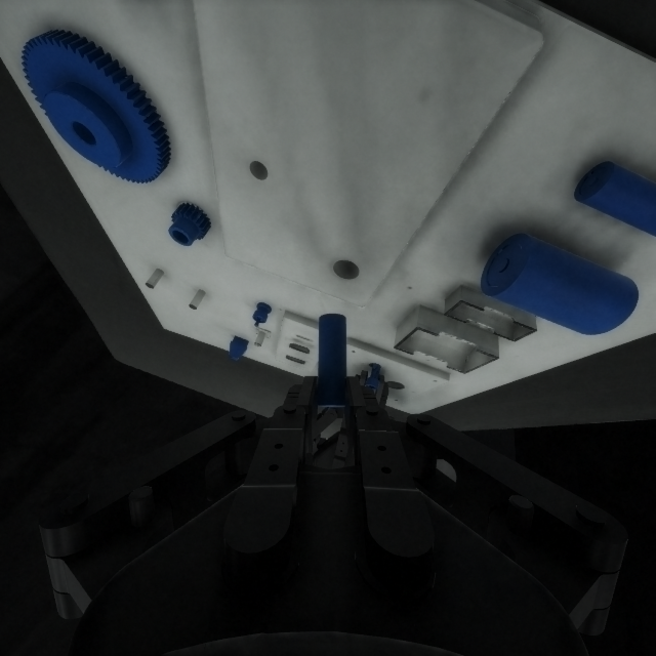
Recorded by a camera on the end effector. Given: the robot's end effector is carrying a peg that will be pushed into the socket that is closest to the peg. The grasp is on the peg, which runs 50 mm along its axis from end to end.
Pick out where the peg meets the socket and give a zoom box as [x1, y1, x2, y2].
[210, 220, 430, 440]
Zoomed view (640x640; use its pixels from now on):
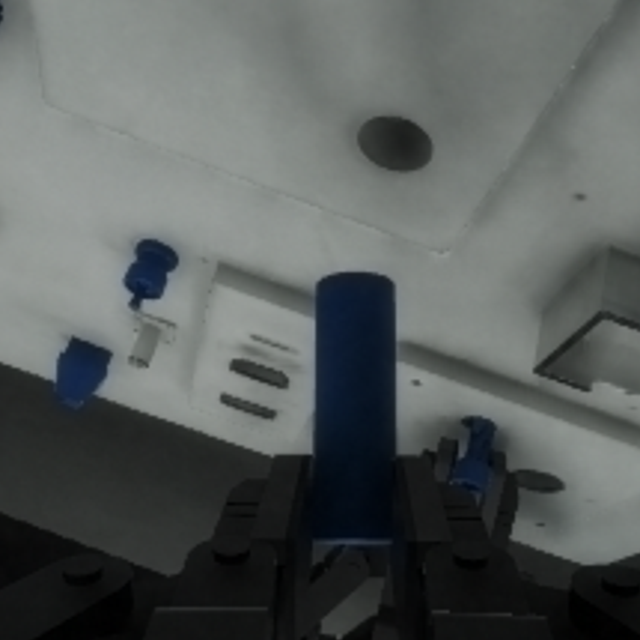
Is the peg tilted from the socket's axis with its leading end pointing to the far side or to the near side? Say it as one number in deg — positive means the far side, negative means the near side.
-12
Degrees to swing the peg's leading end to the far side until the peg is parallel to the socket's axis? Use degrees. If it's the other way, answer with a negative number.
12
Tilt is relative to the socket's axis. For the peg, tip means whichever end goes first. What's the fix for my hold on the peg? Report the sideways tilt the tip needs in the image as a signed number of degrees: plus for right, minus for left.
16°
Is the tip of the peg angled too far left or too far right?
Too far left
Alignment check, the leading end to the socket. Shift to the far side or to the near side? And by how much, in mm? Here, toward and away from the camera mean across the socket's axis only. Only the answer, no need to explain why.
near side, 4.5 mm
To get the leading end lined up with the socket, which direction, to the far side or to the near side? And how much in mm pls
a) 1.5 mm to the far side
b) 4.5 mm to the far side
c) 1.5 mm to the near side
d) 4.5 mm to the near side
d
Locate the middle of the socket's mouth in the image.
[394, 145]
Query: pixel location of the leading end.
[355, 283]
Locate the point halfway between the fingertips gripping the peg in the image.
[351, 520]
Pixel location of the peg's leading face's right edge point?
[395, 285]
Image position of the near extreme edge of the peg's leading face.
[362, 270]
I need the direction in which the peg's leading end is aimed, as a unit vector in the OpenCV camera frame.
[0.01, -0.96, 0.28]
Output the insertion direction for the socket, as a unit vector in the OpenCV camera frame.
[0.26, -0.83, 0.49]
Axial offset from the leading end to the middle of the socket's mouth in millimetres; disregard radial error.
33.6 mm
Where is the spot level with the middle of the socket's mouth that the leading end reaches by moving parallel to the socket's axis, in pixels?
[393, 159]
